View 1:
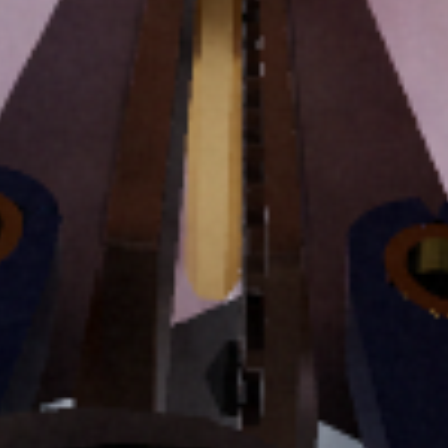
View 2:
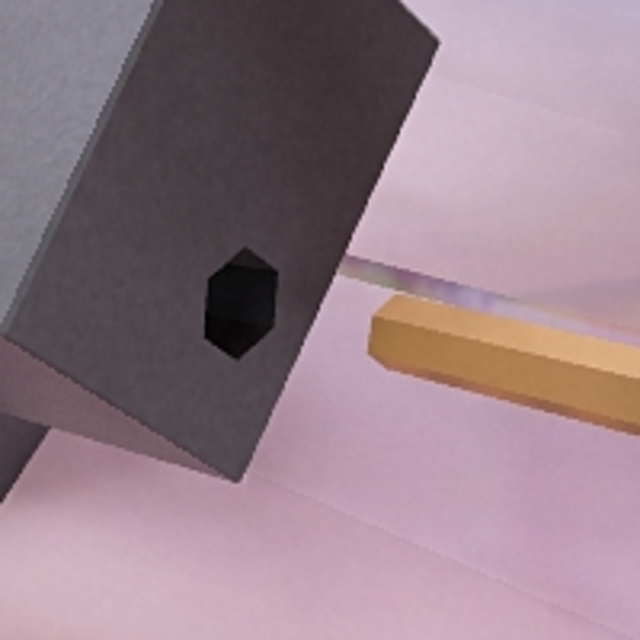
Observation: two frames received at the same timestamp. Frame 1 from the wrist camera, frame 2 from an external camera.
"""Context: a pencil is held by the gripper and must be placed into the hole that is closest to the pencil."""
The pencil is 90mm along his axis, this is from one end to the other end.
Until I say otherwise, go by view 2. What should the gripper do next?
Tilt the pencil's rear end 3° up in the image and 3° towards the camera, pivoting on its leading end. Shift the pencil 6 mm towards the camera. Then slide it straight in.
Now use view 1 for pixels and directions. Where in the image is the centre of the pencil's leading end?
[212, 277]
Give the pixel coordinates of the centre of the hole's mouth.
[245, 379]
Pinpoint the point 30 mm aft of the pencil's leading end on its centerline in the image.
[217, 70]
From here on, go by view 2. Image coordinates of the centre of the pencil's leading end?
[391, 331]
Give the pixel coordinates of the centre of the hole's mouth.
[241, 304]
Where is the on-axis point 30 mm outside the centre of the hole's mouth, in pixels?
[546, 358]
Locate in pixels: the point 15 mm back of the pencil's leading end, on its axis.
[554, 371]
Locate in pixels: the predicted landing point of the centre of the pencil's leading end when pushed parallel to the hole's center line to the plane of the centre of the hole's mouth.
[287, 313]
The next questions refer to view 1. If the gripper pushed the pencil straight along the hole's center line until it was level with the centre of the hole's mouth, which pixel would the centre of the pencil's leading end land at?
[210, 340]
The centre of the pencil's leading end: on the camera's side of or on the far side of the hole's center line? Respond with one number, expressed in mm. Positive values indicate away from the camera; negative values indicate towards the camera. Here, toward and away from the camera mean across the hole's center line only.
4
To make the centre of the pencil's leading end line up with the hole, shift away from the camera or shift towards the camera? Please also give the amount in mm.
Towards, 4 mm
